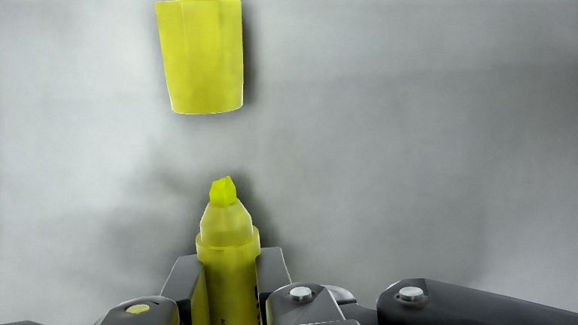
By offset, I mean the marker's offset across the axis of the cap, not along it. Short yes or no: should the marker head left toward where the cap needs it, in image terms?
Yes

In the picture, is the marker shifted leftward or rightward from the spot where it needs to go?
It's shifted rightward.
